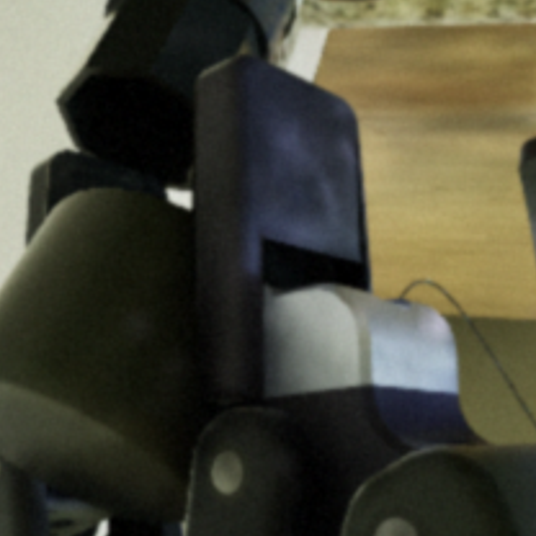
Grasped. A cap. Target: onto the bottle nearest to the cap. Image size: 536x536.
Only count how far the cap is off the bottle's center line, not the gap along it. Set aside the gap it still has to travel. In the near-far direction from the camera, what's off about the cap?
It's too near the camera.
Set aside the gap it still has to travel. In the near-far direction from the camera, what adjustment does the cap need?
Move it farther from the camera.
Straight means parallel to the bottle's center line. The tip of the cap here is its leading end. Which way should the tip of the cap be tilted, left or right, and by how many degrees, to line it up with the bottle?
Left, 5 degrees
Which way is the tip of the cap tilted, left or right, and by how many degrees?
Right, 5 degrees
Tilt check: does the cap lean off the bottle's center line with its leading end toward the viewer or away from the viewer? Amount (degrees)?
3 degrees away
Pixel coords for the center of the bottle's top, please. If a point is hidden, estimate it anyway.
(138, 132)
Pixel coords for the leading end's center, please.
(161, 281)
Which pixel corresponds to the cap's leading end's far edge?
(131, 333)
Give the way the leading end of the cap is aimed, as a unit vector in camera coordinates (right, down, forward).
[0.36, -0.65, 0.67]
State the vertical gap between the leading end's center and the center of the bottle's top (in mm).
24
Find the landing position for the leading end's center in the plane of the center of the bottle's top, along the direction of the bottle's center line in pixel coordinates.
(218, 142)
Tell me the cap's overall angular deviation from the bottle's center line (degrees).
6
